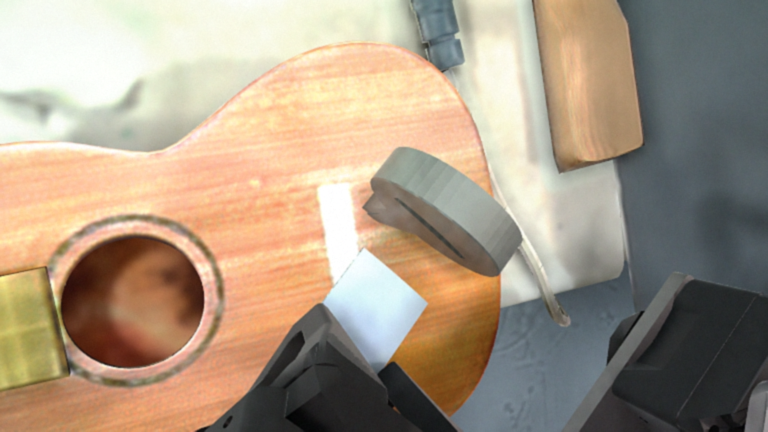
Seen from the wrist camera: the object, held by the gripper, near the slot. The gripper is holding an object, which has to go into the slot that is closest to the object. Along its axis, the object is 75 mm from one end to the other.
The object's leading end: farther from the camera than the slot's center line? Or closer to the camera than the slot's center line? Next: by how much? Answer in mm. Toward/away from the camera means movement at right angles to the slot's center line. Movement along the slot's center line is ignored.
closer, 6.1 mm
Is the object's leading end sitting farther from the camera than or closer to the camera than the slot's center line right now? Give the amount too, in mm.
closer, 6.1 mm
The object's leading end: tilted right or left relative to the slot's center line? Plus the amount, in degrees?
left, 1°
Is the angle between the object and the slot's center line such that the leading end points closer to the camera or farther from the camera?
farther
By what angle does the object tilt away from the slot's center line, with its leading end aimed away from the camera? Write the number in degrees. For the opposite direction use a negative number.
4
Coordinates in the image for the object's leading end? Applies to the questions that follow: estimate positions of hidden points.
(396, 276)
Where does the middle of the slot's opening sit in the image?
(432, 229)
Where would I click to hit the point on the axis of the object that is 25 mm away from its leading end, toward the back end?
(356, 331)
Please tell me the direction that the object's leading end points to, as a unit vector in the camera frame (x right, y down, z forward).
[0.58, -0.77, 0.25]
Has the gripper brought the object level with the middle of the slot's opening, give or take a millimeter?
no
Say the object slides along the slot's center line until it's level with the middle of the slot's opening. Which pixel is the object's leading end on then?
(433, 226)
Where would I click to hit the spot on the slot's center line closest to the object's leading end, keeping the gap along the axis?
(395, 277)
